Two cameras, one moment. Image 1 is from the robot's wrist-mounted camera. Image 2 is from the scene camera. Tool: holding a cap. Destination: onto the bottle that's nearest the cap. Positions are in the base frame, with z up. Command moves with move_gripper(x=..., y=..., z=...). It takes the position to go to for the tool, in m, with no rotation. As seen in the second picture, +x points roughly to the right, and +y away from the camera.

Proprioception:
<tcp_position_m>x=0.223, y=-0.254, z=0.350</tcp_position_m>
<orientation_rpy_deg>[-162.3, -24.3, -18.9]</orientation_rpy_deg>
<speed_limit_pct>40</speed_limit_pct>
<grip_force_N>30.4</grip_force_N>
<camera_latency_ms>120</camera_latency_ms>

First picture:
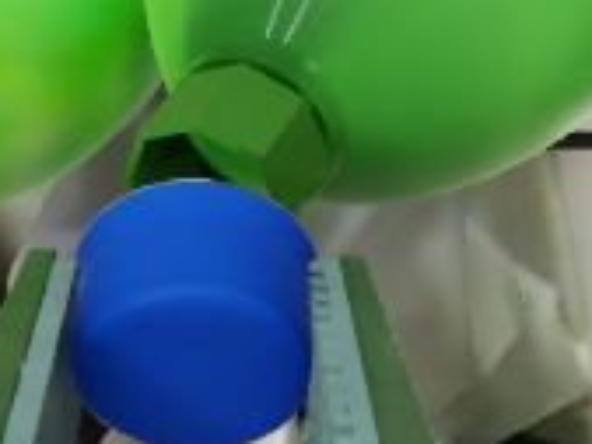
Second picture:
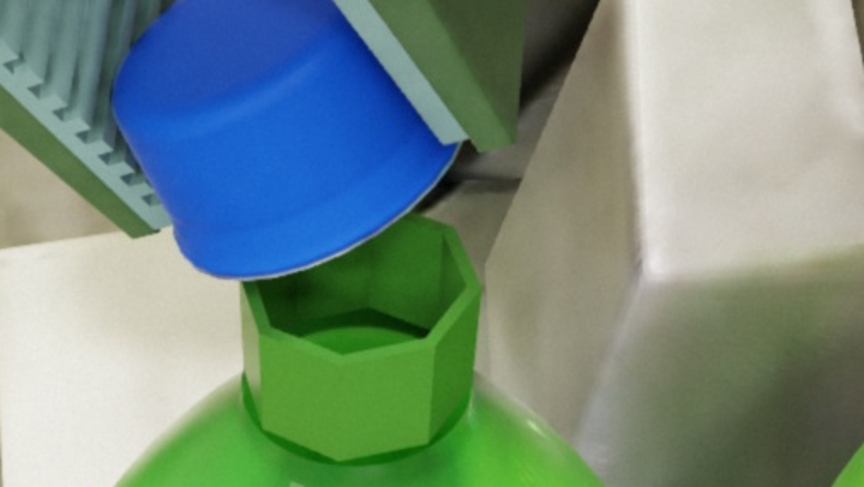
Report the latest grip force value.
30.4 N
